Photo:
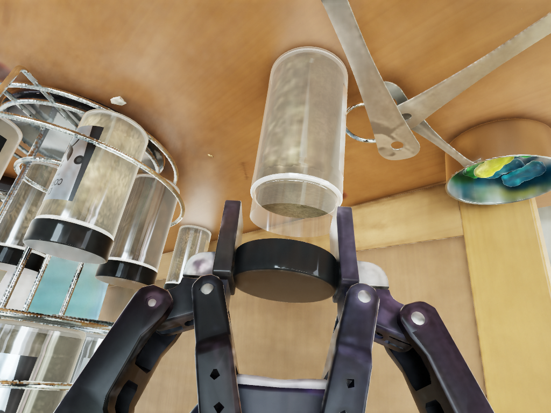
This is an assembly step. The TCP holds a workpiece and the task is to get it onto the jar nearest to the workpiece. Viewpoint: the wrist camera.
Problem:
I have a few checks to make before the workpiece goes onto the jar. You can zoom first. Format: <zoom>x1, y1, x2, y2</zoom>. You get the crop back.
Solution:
<zoom>200, 120, 370, 290</zoom>
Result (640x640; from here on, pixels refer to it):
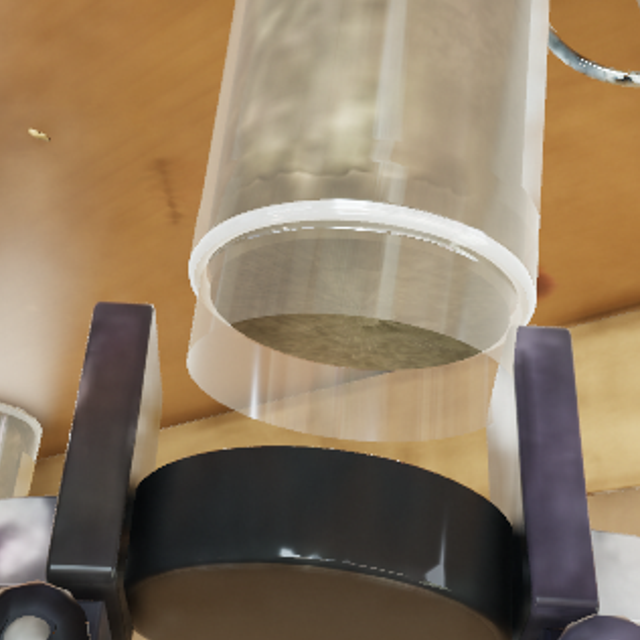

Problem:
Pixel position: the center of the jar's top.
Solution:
x=358, y=310

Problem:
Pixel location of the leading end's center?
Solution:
x=321, y=528

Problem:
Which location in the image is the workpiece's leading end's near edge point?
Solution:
x=329, y=446

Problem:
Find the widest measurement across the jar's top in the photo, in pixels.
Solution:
302 px

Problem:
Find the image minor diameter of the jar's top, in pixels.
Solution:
128 px

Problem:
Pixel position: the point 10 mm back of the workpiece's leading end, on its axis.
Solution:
x=312, y=611

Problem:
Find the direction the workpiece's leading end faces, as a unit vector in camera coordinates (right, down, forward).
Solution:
[0.11, -0.85, 0.51]

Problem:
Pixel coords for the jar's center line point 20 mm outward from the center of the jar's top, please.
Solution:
x=341, y=463

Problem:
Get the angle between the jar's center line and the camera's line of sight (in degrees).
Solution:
65°

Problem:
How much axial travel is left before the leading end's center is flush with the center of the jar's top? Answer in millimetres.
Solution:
27.5 mm

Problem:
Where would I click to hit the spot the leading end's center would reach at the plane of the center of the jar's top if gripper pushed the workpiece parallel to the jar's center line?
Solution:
x=345, y=316

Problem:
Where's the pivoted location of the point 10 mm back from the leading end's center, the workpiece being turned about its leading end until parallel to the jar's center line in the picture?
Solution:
x=311, y=614

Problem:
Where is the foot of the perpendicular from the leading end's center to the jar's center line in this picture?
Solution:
x=334, y=525

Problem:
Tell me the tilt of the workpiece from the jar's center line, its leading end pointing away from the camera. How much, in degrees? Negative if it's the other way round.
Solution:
+6

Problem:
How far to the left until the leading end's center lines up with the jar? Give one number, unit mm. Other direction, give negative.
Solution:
-1.5

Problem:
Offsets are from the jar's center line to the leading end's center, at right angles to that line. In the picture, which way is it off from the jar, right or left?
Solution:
left

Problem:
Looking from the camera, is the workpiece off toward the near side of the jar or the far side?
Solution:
Far side
